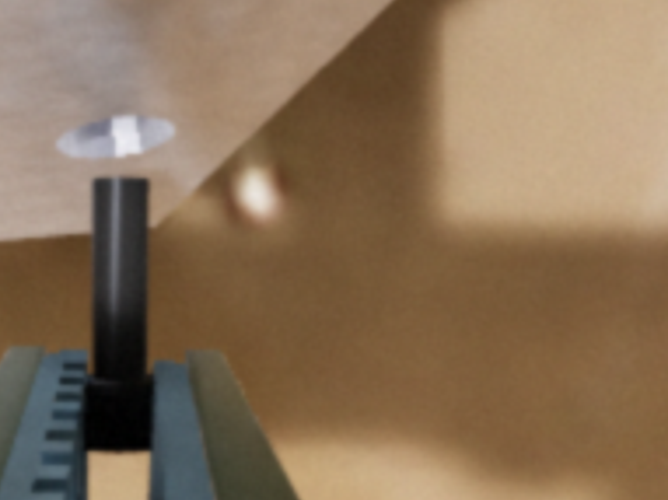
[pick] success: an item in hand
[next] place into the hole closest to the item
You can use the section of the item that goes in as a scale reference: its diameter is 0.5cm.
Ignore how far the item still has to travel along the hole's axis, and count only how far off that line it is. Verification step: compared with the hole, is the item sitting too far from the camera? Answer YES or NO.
YES
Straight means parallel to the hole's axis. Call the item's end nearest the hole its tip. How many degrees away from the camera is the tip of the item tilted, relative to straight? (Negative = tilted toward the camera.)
-8°
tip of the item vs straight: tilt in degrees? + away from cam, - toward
-8°
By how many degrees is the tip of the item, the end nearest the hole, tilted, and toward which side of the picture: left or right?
8° to the right
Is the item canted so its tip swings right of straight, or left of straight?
Right
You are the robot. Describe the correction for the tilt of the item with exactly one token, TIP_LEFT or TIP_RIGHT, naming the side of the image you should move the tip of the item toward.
TIP_LEFT
